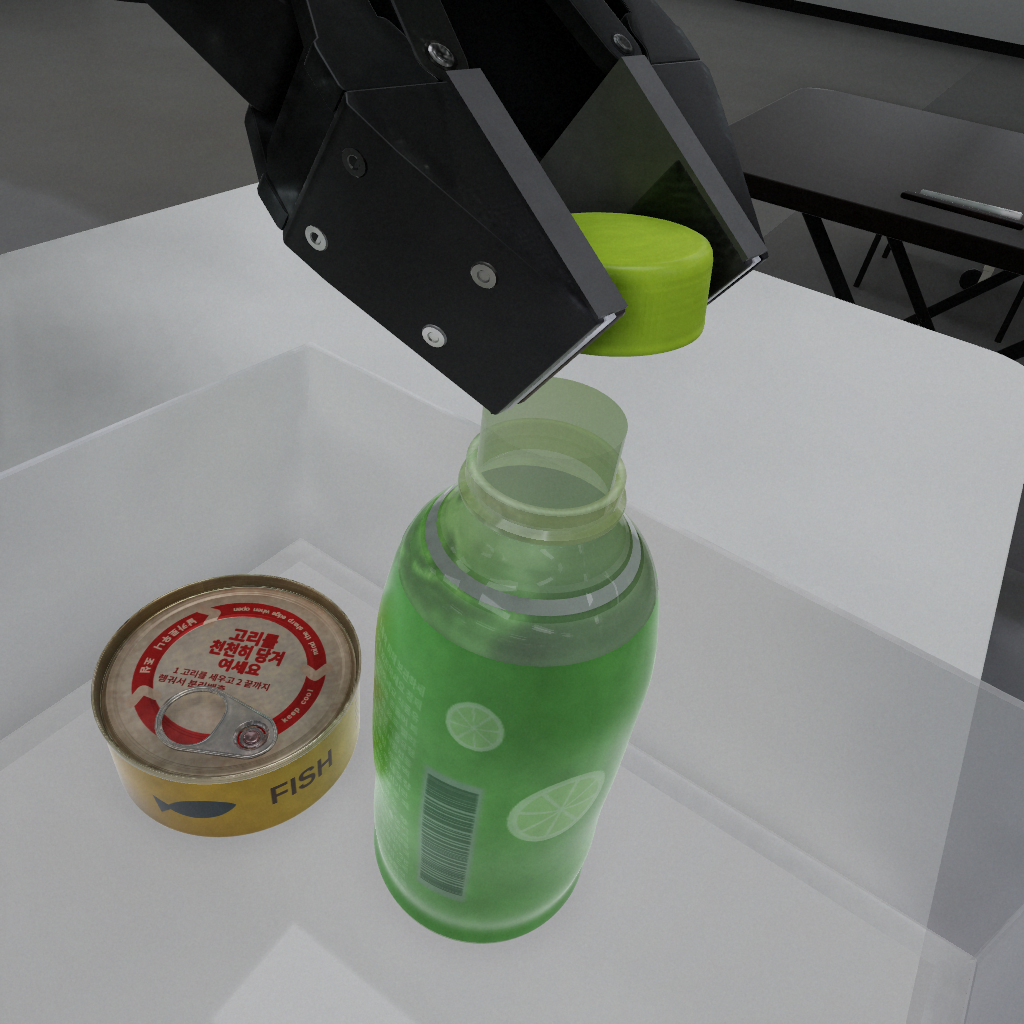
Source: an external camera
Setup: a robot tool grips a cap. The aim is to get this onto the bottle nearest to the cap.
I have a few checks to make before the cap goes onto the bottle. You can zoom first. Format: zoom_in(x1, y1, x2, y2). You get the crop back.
zoom_in(370, 190, 760, 580)
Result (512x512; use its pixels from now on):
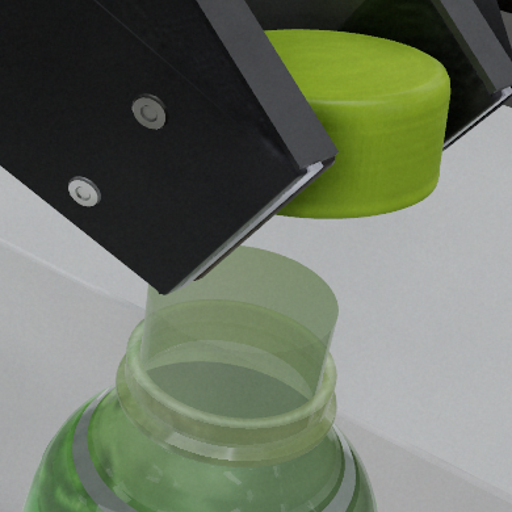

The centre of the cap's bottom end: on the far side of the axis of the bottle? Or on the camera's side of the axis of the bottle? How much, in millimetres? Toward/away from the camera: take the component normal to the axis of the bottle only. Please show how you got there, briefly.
Bottom at (308, 167), bottle at (243, 295)
Gap along the axis ≈ 21.3 mm
Pushed straight on, it lands at (277, 316)
Its miss has a component of 14.4 px towards the camera
Scale that way ≈ 4.15 px/mm
Offset = 14.4 / 4.15 = 3.5 mm
Final answer: camera's side, 3.5 mm

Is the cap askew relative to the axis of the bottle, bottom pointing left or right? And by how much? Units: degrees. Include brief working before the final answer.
Bottom at (308, 167)
10 mm back along its center line: (316, 81)
If it were straight, that would be at (325, 84)
The difference has a component of 9.7 px left
At about 8.97 px/mm, that's 9.7 / 8.97 = 1.1 mm
Its upper end leans asin(1.1 / 10) = 6° that way, so its bottom points right
Final answer: right, 6 degrees

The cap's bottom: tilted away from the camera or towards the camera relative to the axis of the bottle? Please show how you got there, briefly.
Bottom at (308, 167)
10 mm back along its center line: (316, 81)
If it were straight, that would be at (325, 84)
The difference has a component of 2.8 px away from the camera
At about 3.4 px/mm, that's 2.8 / 3.4 = 0.8 mm
Its upper end leans asin(0.8 / 10) = 5° that way, so its bottom points towards the camera
Final answer: towards
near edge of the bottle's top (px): (231, 350)
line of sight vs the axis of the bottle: 57 degrees
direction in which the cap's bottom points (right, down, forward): [-0.02, 0.82, 0.57]
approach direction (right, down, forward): [-0.12, 0.76, 0.64]
